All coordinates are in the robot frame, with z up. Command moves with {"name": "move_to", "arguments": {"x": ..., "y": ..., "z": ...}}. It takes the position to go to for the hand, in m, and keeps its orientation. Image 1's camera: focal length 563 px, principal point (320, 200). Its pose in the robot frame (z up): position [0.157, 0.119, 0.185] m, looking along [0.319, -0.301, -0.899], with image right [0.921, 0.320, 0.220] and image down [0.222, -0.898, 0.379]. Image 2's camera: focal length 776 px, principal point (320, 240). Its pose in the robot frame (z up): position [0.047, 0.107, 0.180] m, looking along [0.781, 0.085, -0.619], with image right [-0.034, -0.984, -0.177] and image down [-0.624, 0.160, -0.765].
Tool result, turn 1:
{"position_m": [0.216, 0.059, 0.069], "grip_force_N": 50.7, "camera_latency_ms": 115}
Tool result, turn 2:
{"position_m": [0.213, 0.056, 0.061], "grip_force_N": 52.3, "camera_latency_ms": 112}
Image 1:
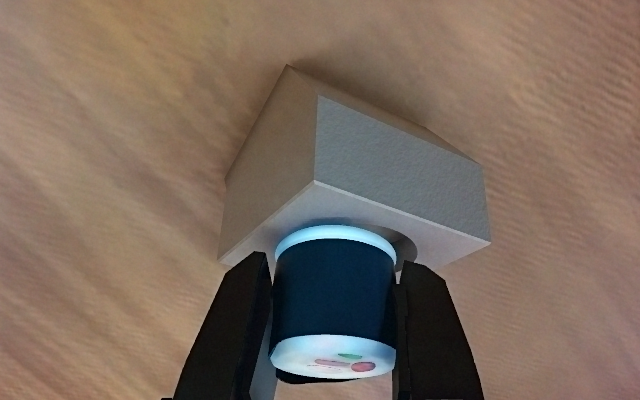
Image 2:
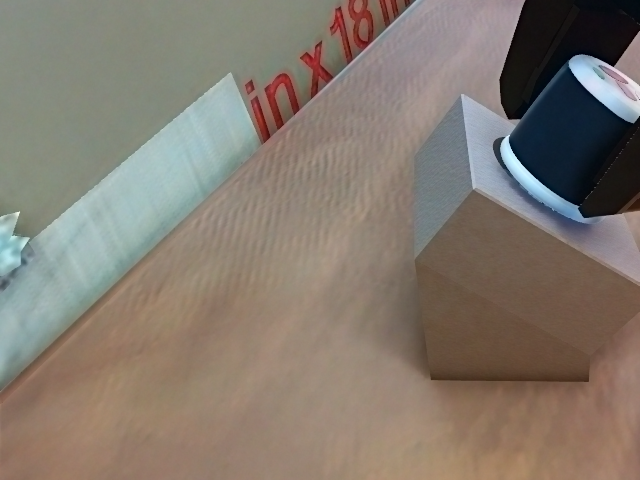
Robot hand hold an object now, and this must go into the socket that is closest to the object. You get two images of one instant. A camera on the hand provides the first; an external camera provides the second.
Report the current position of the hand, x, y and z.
[0.213, 0.056, 0.061]
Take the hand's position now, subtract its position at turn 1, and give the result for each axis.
[-0.003, -0.003, -0.008]
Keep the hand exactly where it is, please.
{"name": "move_to", "arguments": {"x": 0.213, "y": 0.056, "z": 0.061}}
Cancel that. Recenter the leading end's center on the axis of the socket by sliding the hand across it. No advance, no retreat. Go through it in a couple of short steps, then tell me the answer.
Now at [0.213, 0.056, 0.061]
Move by [0.008, -0.003, -0.002]
x: 0.213 + 0.008 = 0.221
y: 0.056 - 0.003 = 0.053
z: 0.061 - 0.002 = 0.059
=> {"name": "move_to", "arguments": {"x": 0.221, "y": 0.053, "z": 0.059}}
